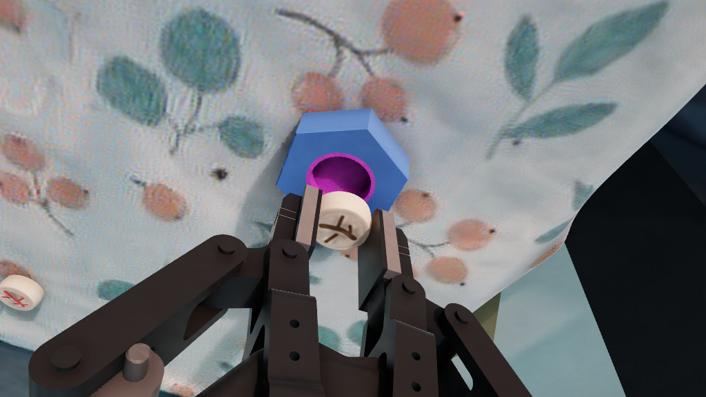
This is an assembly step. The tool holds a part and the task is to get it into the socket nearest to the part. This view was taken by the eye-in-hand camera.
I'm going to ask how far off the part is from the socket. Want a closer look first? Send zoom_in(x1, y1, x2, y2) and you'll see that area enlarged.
zoom_in(290, 140, 440, 290)
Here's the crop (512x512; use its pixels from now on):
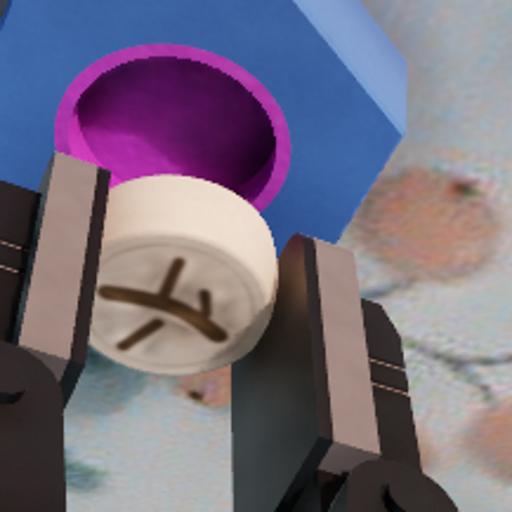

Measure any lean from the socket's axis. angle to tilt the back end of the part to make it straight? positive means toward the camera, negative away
+3°

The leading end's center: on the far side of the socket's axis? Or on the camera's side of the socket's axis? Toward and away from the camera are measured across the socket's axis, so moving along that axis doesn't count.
Far side

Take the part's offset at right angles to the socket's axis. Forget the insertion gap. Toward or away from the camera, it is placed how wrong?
Too far away from the camera
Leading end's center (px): x=174, y=248
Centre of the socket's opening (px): x=171, y=145
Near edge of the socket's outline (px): x=189, y=59
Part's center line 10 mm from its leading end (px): x=167, y=307
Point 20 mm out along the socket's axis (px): x=149, y=245
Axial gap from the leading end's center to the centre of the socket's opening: 13.2 mm
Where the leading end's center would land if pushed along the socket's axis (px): x=187, y=184
